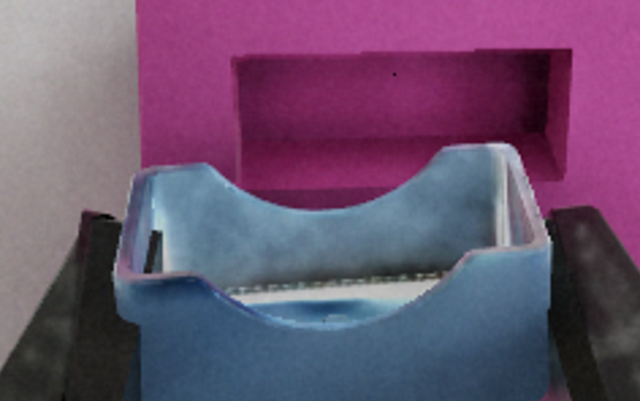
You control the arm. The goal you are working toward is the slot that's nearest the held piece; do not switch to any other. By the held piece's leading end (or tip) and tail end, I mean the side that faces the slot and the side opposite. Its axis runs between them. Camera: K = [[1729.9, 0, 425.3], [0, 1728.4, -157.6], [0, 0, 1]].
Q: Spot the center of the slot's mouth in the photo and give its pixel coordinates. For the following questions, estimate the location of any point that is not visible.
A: (402, 119)
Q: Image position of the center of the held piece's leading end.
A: (329, 223)
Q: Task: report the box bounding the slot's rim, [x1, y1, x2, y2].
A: [230, 47, 572, 191]
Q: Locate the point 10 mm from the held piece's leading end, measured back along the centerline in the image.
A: (335, 297)
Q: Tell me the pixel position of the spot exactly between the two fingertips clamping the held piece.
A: (332, 205)
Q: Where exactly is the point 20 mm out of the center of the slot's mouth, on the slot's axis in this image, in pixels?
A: (425, 241)
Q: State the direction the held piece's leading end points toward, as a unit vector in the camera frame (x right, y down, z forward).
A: [-0.09, -0.21, 0.97]
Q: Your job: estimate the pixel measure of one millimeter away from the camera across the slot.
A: 13.1
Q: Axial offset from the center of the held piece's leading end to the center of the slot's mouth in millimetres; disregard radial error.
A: 16.9 mm
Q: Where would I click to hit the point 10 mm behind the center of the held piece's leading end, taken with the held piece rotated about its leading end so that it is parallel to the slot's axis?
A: (334, 299)
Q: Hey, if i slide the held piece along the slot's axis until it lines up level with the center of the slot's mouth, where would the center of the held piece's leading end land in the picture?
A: (322, 122)
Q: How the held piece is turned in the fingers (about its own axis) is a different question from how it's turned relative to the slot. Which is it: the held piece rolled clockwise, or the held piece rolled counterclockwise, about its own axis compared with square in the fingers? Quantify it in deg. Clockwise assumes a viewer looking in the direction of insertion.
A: counterclockwise, 1.3°
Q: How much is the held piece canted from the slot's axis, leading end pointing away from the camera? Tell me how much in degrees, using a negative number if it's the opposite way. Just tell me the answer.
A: 0.5
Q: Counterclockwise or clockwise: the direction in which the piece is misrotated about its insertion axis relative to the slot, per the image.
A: counterclockwise
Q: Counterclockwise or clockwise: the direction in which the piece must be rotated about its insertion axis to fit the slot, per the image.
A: clockwise
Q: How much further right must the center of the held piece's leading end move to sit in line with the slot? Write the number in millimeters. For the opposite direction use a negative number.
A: 5.7
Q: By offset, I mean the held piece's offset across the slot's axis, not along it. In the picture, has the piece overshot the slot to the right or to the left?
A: It has overshot to the left.
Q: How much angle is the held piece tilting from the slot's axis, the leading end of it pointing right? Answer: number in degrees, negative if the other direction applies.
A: -0.4
